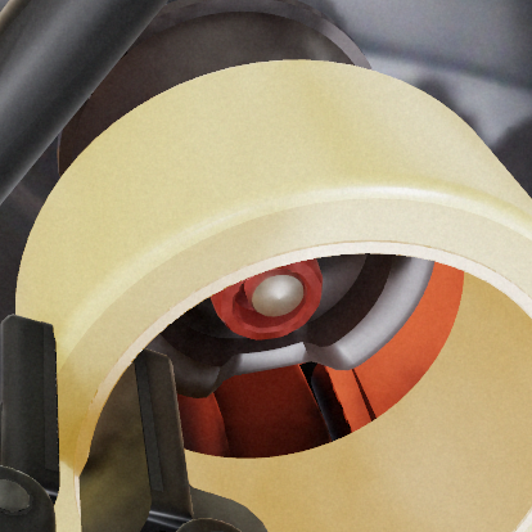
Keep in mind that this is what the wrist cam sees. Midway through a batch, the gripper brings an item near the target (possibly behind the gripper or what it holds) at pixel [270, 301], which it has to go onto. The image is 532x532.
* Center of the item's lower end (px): [273, 306]
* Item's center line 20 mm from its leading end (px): [293, 364]
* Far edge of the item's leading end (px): [336, 478]
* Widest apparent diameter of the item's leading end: 509 px
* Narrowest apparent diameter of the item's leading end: 426 px
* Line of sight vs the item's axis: 34 deg
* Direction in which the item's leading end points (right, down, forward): [-0.15, -0.59, 0.80]
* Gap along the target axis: 13.2 mm
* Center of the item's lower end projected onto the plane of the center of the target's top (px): [258, 265]
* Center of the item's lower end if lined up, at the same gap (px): [285, 341]

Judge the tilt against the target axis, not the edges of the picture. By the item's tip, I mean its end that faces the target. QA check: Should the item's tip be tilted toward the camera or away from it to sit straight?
The tip should be tilted 8° toward the camera.

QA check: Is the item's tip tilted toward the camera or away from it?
The tip is tilted 8° away from the camera.

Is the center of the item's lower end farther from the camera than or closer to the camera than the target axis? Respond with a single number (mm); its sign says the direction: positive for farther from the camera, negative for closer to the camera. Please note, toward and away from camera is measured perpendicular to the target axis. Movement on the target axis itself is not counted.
-10.2

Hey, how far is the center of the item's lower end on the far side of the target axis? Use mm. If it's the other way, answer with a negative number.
-10.2
